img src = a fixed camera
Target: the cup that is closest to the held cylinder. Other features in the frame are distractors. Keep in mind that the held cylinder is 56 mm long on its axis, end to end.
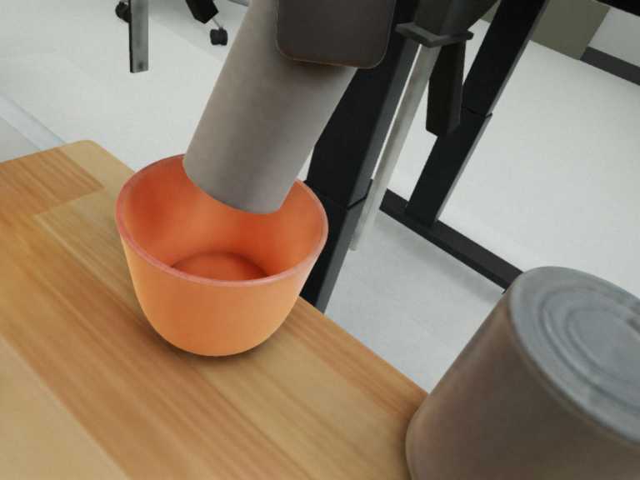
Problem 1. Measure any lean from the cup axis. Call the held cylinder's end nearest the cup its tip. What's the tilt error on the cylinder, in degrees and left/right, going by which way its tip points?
17° left

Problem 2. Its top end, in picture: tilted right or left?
right

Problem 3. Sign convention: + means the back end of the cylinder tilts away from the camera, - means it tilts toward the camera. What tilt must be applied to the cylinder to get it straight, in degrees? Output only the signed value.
-10

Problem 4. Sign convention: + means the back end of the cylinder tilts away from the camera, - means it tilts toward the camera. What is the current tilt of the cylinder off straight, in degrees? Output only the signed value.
+10
